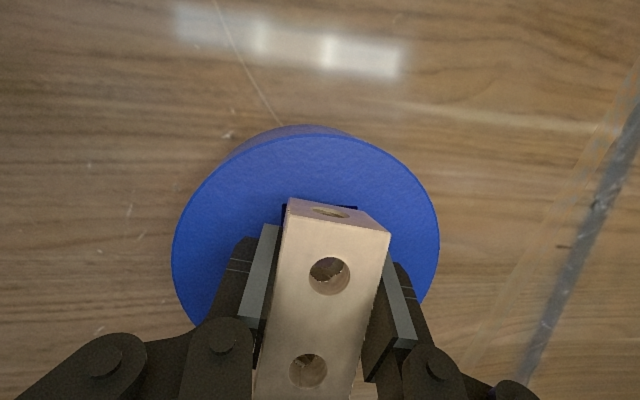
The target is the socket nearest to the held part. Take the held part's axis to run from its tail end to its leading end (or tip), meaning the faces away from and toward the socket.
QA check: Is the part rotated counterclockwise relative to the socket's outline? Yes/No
No
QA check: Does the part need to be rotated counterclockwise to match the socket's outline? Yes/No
Yes
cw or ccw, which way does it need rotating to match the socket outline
ccw
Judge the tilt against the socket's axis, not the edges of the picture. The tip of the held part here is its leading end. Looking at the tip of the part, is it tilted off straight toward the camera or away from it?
Away
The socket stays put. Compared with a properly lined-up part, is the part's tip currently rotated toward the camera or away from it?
The tip is rotated 10° away from the camera.
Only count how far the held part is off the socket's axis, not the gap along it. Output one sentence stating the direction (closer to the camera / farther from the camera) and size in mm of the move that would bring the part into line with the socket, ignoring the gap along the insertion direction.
Move it 7 mm farther from the camera.
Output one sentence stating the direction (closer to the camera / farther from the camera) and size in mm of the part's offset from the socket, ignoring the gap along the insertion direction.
The part is 7 mm closer to the camera.
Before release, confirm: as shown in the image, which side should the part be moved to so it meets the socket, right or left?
Right
